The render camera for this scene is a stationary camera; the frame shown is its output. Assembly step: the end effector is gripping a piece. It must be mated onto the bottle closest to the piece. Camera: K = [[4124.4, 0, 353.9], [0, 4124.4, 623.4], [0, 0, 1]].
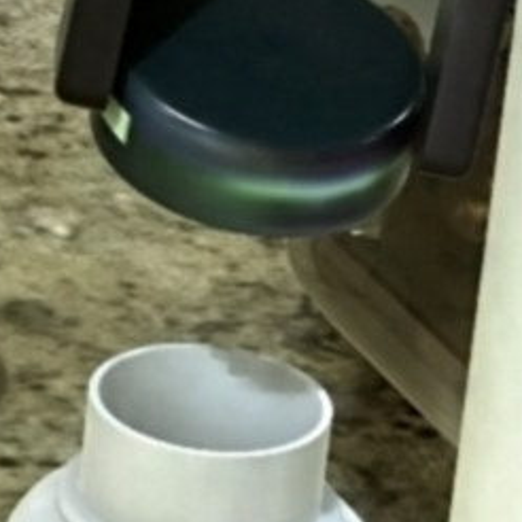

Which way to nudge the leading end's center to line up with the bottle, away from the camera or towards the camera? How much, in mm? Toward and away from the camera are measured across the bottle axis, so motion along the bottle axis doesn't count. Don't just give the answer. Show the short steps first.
Leading end at [249, 137], bottle at [210, 398]
Gap along the axis ≈ 38.1 mm
Pushed straight on, it lands at [218, 410]
Its miss has a component of 10.7 px towards the camera
Scale that way ≈ 3.53 px/mm
Offset = 10.7 / 3.53 = 3.0 mm
So: Away, 3.0 mm
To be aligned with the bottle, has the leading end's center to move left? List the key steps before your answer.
Leading end at [249, 137], bottle at [210, 398]
Gap along the axis ≈ 38.1 mm
Pushed straight on, it lands at [218, 410]
Its miss has a component of 8.5 px right
Scale that way ≈ 7.78 px/mm
Offset = 8.5 / 7.78 = 1.1 mm
So: Yes
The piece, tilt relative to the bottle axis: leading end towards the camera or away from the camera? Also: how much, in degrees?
Away, 13°
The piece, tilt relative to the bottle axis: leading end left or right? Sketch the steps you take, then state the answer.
Leading end at [249, 137]
10 mm back along its center line: [263, 72]
If it were straight, that would be at [257, 62]
The difference has a component of 6.4 px right
At about 8.19 px/mm, that's 6.4 / 8.19 = 0.8 mm
Its upper end leans asin(0.8 / 10) = 5° that way, so its leading end points left
So: Left
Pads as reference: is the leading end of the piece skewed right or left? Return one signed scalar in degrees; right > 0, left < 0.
2
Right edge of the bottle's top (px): [333, 412]
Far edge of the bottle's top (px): [217, 344]
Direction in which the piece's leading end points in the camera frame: [-0.19, 0.72, 0.67]
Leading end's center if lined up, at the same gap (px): [241, 126]
